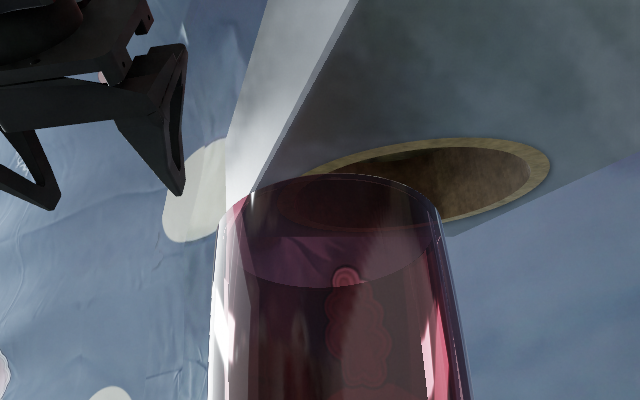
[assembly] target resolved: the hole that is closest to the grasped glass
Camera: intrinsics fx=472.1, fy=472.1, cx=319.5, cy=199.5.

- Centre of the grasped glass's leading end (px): (328,242)
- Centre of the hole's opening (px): (407,196)
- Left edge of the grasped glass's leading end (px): (221,255)
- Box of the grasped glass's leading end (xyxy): [215, 172, 441, 289]
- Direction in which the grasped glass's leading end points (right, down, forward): [-0.05, -0.81, 0.58]
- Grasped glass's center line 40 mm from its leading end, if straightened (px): (340,365)
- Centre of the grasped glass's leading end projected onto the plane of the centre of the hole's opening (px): (325,208)
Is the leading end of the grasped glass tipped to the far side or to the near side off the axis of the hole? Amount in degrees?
Far side, 17 deg
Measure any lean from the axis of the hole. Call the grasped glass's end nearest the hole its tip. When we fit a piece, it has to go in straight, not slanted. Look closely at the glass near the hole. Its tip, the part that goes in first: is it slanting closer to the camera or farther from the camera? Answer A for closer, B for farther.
B
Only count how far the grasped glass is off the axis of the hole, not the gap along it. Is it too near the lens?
No
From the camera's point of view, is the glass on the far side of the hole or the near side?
The far side
